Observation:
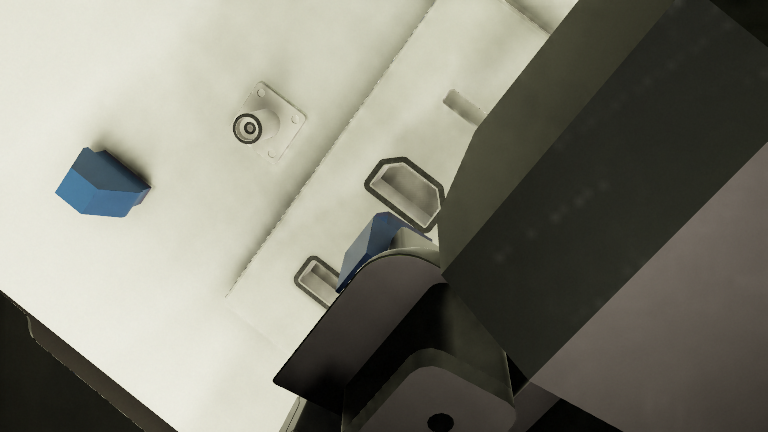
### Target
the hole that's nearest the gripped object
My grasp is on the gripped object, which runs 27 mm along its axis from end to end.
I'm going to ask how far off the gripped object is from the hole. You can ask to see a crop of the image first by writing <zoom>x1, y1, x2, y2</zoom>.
<zoom>320, 130, 470, 280</zoom>
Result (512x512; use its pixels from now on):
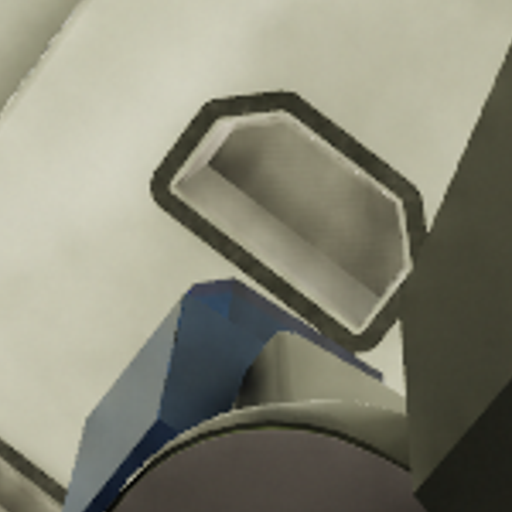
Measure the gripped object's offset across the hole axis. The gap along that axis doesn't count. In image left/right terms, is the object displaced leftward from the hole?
No
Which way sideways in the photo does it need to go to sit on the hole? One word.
left
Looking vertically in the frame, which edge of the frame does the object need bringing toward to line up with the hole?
The top edge
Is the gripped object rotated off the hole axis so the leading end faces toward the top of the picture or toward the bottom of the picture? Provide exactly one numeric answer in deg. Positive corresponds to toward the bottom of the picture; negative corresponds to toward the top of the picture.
-16
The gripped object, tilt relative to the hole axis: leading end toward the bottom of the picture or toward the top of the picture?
Up
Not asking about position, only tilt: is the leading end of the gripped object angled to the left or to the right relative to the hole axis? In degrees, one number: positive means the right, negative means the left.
-6
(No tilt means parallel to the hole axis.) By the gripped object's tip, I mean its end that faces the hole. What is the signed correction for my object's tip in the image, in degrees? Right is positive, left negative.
6°
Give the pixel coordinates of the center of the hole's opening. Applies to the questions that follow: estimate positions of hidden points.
(302, 210)
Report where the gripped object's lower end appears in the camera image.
(277, 366)
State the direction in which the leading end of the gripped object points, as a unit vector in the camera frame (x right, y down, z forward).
[0.10, -0.46, 0.88]
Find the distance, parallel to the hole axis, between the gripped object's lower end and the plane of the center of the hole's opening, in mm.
Can't tell exactly when looking along the axis: roughly 28 to 52 mm. A side view would help.
